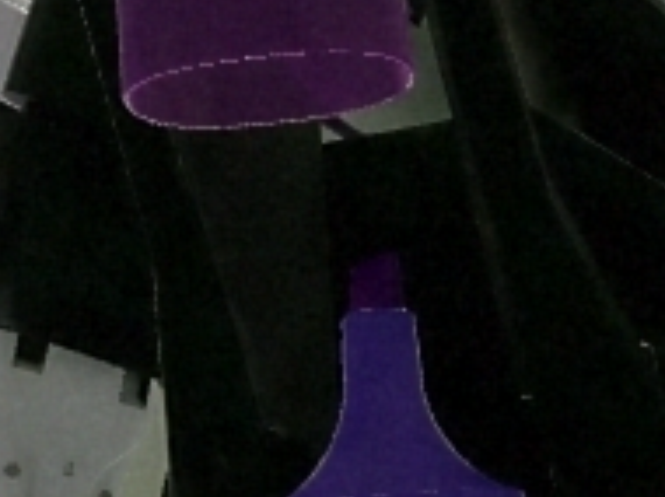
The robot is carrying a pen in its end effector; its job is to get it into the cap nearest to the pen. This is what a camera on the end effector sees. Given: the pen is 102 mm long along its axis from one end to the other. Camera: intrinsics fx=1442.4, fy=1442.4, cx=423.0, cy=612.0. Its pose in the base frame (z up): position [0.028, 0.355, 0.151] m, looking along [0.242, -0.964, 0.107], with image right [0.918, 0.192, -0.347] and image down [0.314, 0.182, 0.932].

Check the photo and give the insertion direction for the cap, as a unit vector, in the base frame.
[-0.39, -0.22, -0.90]
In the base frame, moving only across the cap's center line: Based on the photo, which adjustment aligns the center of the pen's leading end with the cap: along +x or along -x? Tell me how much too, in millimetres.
-x, 11 mm
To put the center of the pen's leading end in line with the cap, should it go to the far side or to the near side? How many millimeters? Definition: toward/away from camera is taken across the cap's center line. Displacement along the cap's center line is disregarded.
Near side, 17 mm
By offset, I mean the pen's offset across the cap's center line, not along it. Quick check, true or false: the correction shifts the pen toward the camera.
True
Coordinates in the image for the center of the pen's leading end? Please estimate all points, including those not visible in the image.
(374, 252)
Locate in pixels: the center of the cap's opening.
(270, 91)
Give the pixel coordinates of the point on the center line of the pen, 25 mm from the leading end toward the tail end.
(392, 492)
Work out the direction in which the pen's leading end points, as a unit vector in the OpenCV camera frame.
[-0.07, -1.00, 0.01]
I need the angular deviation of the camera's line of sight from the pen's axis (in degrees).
75°
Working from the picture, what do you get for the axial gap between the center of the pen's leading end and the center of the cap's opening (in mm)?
11 mm
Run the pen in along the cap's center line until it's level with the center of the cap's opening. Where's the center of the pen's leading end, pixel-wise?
(365, 148)
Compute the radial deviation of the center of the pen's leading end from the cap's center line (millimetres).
19 mm
